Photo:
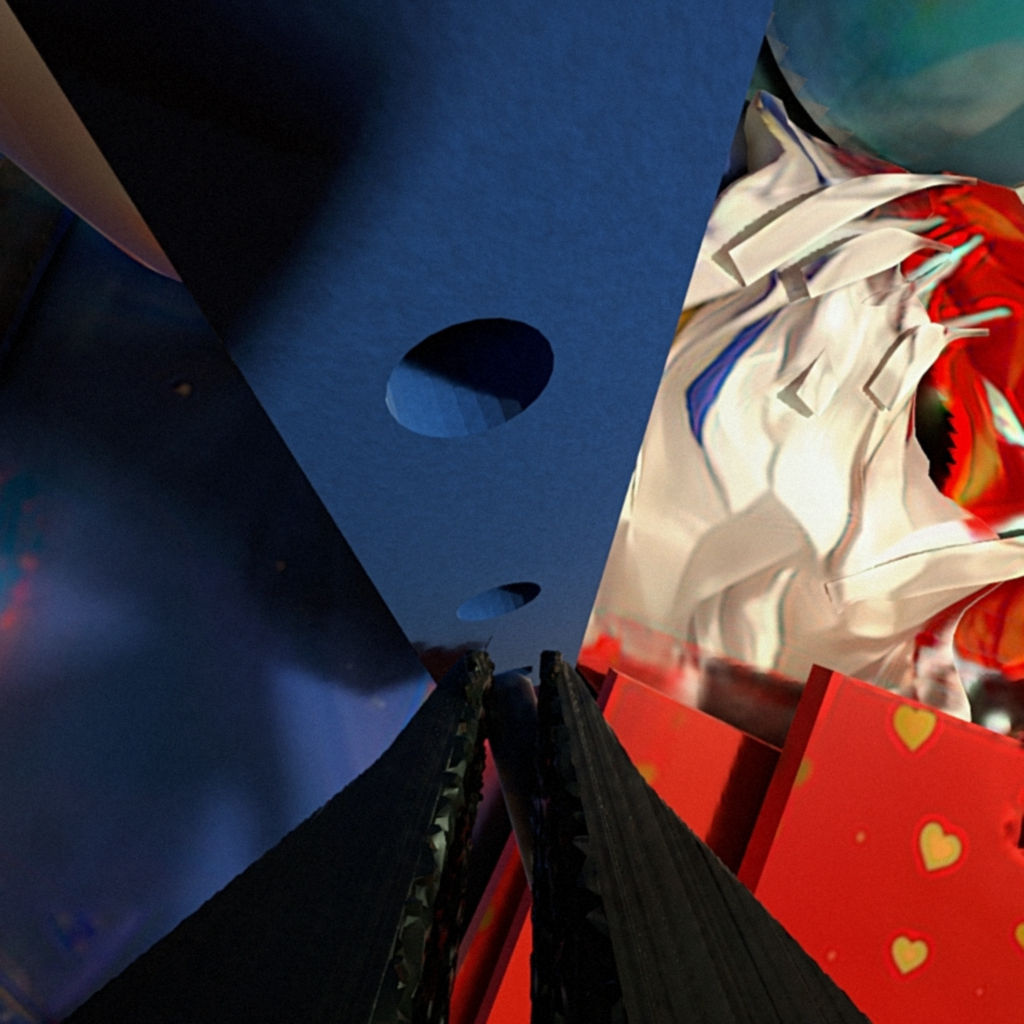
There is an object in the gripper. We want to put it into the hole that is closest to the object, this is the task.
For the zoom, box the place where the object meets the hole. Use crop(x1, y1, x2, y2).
crop(300, 550, 610, 860)
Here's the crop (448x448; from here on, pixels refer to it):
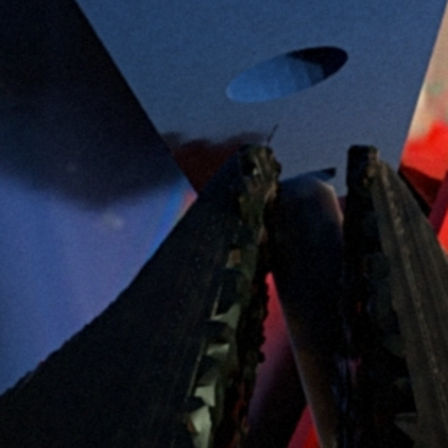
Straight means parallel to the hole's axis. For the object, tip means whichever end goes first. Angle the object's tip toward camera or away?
away
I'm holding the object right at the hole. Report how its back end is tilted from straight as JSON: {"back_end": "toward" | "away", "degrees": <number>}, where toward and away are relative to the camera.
{"back_end": "away", "degrees": 17}
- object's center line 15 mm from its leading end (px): (325, 309)
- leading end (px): (287, 180)
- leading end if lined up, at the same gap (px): (306, 134)
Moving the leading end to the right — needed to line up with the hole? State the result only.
yes
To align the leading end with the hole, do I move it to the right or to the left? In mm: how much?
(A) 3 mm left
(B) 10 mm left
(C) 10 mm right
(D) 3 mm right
D
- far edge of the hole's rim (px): (292, 94)
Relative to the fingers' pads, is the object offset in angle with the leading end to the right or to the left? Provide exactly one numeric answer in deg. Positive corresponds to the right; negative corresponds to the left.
-22
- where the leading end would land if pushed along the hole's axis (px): (272, 128)
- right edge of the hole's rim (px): (348, 55)
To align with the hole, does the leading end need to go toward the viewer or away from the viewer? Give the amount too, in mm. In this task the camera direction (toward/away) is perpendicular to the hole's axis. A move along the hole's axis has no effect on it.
toward, 17 mm
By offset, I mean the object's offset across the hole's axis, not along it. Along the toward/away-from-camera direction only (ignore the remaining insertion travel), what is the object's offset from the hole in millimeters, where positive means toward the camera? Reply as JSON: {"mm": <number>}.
{"mm": -17}
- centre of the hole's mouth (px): (287, 75)
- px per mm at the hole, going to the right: 9.7
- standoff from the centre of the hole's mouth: 6 mm
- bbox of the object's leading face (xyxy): [255, 169, 319, 190]
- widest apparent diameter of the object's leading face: 67 px
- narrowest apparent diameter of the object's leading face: 6 px
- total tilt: 17°
